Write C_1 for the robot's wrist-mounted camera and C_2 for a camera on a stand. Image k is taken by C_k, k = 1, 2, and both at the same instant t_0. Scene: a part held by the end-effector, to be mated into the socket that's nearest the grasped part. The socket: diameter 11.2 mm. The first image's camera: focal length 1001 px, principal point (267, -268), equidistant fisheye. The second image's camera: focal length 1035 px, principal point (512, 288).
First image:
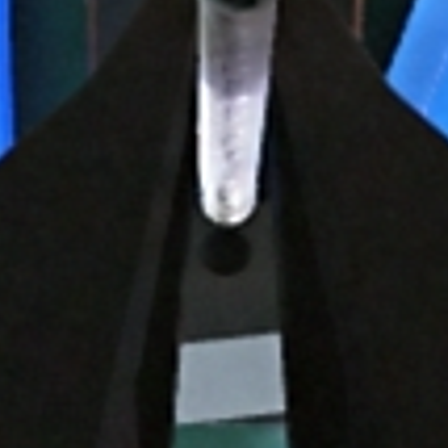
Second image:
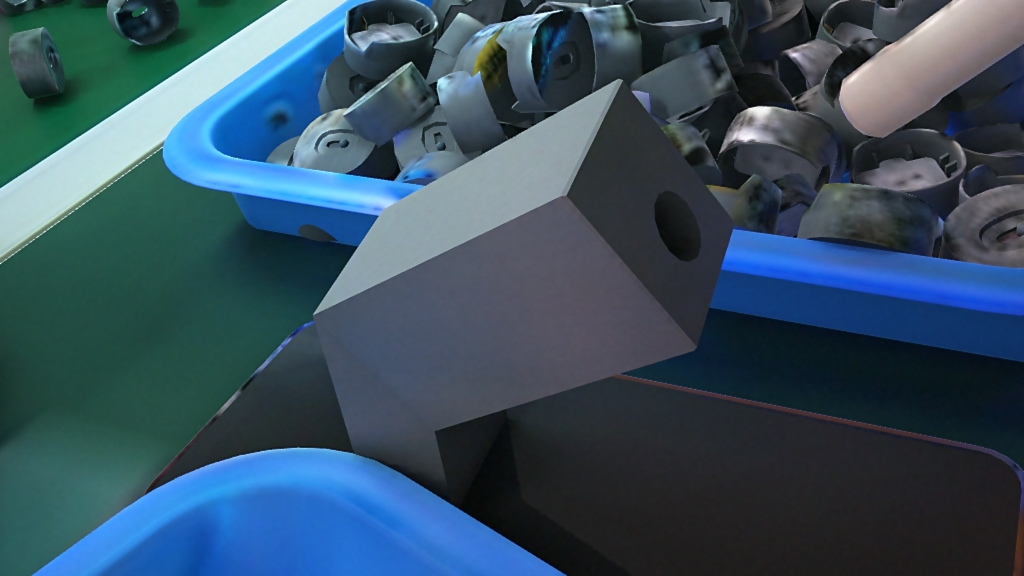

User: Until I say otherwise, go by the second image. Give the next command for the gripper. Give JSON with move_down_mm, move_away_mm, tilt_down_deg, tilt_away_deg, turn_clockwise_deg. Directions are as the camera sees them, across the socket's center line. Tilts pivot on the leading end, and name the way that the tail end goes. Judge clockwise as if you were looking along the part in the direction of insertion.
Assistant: {"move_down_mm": 4.6, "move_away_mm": 1.4, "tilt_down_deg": 11, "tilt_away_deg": 4, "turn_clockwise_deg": 0}
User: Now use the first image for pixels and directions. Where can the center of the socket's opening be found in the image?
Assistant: (225, 252)
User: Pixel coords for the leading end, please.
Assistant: (227, 201)
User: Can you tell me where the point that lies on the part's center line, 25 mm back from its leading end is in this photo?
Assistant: (230, 155)
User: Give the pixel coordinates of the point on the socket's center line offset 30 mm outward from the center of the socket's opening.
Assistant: (229, 181)
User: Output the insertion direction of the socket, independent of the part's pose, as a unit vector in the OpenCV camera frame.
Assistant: [-0.06, 0.82, 0.57]
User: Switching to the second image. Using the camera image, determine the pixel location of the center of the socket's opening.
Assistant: (678, 226)
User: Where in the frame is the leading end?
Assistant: (857, 113)
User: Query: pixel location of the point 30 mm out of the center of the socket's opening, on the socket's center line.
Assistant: (866, 148)
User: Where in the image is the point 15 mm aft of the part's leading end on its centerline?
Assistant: (961, 40)
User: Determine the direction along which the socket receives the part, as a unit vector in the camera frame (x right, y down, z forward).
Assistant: [-0.70, 0.29, 0.66]
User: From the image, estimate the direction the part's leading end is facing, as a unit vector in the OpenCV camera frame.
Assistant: [-0.57, 0.44, 0.69]
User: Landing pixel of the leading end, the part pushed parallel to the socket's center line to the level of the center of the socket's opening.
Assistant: (661, 199)
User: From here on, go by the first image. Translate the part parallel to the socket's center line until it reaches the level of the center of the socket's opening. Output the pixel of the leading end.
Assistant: (223, 272)
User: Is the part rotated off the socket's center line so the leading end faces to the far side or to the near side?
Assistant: Far side
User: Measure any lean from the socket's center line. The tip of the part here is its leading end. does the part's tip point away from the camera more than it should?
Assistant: yes
